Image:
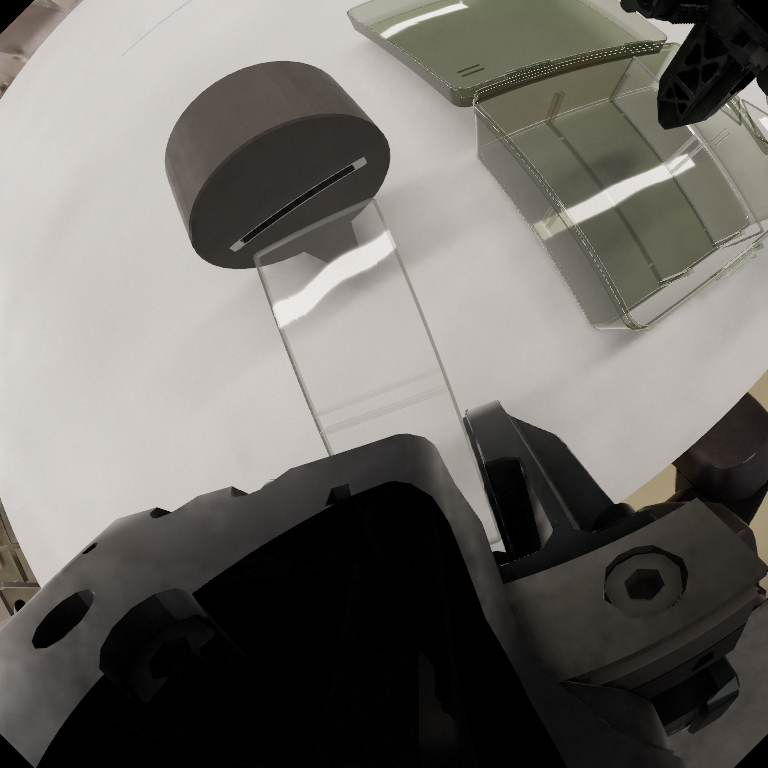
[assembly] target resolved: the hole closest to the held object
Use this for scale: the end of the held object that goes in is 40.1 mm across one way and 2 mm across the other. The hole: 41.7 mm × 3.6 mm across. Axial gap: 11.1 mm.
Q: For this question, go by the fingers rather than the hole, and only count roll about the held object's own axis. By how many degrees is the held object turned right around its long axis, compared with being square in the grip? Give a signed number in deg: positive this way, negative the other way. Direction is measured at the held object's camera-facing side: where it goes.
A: -1.5
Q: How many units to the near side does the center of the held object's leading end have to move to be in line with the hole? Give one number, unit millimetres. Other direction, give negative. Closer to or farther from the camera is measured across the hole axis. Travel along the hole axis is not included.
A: -1.7
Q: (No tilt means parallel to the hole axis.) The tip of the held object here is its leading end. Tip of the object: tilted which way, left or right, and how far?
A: 8.9° to the right
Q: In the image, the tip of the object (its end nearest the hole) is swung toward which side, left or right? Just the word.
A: right
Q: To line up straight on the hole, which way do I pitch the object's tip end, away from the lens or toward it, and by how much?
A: Away from the lens, 6.7°
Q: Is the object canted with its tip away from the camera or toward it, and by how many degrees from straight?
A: Tip toward the camera, 6.7°
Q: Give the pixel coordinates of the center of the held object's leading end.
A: x=311, y=225
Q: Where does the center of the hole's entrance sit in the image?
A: x=295, y=203
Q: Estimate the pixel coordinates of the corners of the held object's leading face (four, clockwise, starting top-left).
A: x=253, y=254, x=373, y=196, x=374, y=199, x=256, y=255
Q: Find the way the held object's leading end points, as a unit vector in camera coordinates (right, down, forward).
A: [-0.36, -0.93, -0.08]
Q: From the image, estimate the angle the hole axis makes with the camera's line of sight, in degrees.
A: 55.6°
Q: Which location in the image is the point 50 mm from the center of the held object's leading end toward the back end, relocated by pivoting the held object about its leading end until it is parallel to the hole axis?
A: x=399, y=374
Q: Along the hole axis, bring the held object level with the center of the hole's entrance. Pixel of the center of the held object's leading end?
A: x=295, y=199
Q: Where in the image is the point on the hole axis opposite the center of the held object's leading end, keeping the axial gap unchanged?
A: x=311, y=229
